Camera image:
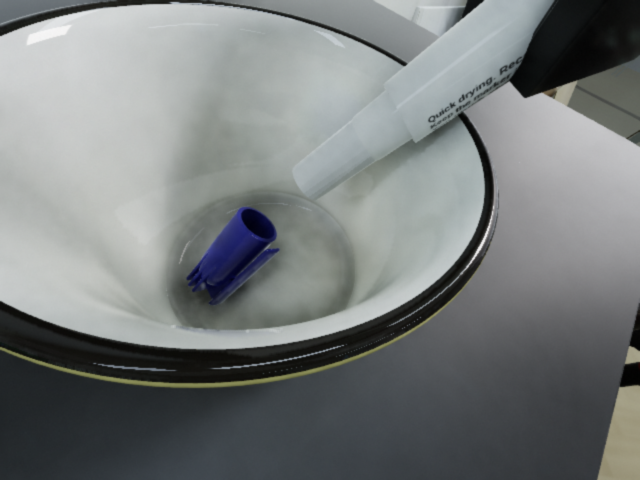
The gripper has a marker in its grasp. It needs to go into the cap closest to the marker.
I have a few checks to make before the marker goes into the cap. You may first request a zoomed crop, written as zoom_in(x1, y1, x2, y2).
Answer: zoom_in(200, 60, 450, 310)
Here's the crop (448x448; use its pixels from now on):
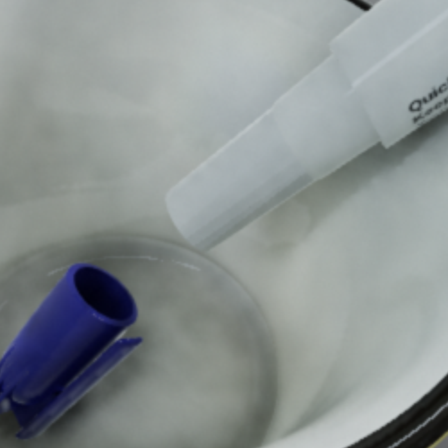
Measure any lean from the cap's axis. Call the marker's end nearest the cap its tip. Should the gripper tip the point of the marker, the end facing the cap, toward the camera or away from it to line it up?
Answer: Toward the camera
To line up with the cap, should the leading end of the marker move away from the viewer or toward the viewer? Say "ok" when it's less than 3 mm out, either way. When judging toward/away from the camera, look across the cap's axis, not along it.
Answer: ok
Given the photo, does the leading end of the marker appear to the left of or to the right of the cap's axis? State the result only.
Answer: Right
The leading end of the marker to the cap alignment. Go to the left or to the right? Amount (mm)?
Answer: Left, 3 mm
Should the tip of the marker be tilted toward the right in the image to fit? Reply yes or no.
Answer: yes
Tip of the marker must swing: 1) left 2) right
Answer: 2
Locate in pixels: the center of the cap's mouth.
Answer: (104, 293)
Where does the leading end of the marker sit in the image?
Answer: (190, 220)
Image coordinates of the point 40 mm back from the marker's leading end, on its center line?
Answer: (435, 40)
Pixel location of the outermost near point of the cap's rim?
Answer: (91, 307)
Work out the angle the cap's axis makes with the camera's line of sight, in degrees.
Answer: 58.7 degrees
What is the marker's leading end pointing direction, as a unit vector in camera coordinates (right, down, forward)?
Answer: [-0.77, 0.43, 0.48]
